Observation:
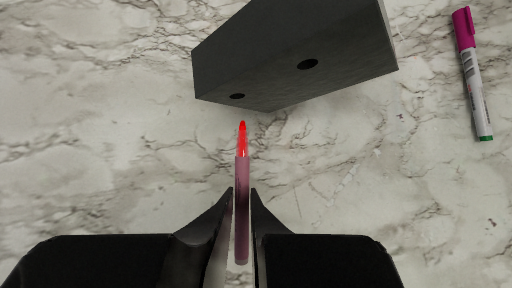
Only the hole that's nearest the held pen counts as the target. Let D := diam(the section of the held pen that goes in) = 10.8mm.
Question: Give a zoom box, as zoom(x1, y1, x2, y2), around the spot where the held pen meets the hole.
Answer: zoom(180, 70, 300, 190)
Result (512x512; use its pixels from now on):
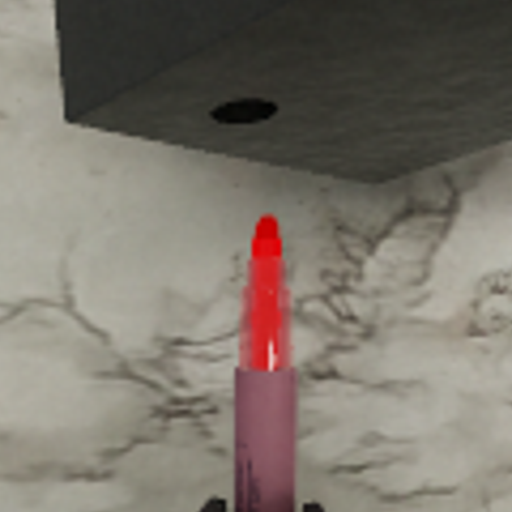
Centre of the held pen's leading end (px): (267, 214)
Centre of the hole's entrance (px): (244, 112)
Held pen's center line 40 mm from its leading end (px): (265, 449)
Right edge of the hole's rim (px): (278, 108)
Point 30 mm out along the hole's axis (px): (264, 284)
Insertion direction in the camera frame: [-0.12, -0.99, 0.11]
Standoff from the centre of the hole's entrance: 18.1 mm
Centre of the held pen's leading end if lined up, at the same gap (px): (256, 215)
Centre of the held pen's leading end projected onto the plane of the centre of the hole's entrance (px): (254, 111)
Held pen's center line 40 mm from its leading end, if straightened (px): (295, 452)

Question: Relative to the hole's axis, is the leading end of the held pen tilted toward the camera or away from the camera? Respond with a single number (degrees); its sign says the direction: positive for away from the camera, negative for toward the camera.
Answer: -9

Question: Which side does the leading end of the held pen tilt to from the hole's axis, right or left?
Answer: Right

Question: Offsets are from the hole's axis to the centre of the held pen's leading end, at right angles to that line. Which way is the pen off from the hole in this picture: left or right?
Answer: right

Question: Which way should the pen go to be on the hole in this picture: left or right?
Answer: left
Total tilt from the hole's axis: 11 degrees
